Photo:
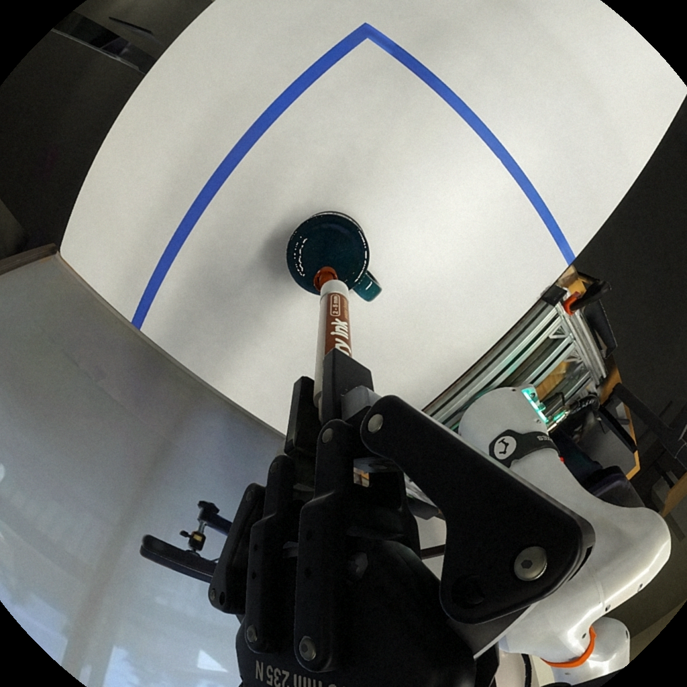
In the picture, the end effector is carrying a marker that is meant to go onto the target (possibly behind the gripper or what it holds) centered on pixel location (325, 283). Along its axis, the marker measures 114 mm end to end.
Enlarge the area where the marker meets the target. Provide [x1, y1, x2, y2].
[280, 250, 380, 350]
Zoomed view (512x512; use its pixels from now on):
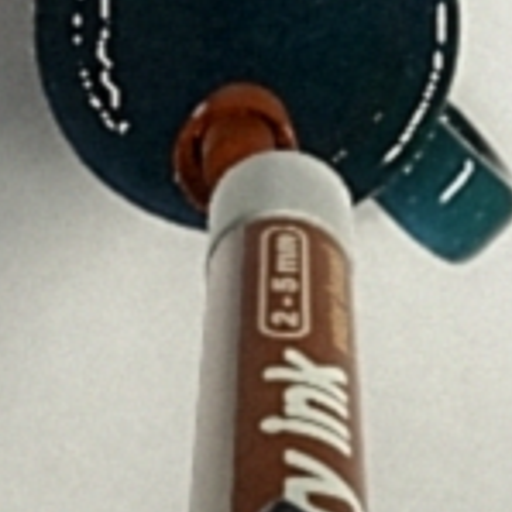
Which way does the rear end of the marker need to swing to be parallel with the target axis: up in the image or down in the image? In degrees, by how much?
13° up
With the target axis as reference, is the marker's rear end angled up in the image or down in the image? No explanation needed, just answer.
Down
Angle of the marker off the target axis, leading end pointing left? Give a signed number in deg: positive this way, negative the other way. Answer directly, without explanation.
0
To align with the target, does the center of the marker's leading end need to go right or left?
Left
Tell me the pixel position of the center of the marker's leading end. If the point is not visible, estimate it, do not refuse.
(280, 212)
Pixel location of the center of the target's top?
(234, 171)
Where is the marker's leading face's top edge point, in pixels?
(280, 149)
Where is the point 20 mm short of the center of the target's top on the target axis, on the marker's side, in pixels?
(228, 208)
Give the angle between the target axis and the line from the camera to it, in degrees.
14
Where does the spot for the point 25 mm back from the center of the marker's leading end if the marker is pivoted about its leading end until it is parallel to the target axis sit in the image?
(277, 272)
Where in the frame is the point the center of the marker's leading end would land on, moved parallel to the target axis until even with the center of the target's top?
(283, 170)
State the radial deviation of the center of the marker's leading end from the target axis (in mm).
6.8
